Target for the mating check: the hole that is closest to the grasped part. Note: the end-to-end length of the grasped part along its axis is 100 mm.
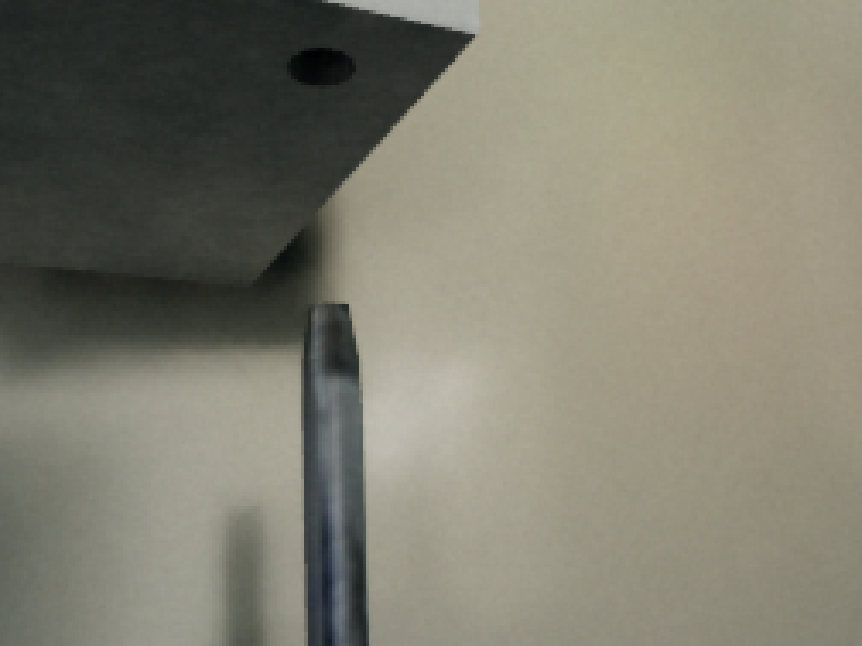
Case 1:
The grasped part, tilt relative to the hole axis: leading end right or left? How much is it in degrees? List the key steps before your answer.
Leading end at [329, 304]
20 mm back along its center line: [332, 540]
If it were straight, that would be at [333, 540]
The difference has a component of 1.3 px left
At about 12.25 px/mm, that's 1.3 / 12.25 = 0.1 mm
Its tail end leans asin(0.1 / 20) = 0° that way
So: 0 degrees
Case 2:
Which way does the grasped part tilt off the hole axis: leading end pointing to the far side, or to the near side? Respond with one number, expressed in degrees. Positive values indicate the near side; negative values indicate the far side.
3
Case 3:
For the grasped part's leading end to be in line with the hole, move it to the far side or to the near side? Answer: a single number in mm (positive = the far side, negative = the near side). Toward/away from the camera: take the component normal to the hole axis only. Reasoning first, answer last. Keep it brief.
Leading end at [329, 304], hole at [321, 68]
Gap along the axis ≈ 22.0 mm
Pushed straight in, it lands at [326, 82]
Its miss has a component of 14.7 px to the far side
Scale that way ≈ 5.87 px/mm
Offset = 14.7 / 5.87 = 2.5 mm
So: -2.5
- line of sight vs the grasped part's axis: 76 degrees
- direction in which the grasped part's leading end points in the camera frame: [-0.01, -0.97, 0.23]
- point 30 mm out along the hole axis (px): [326, 388]
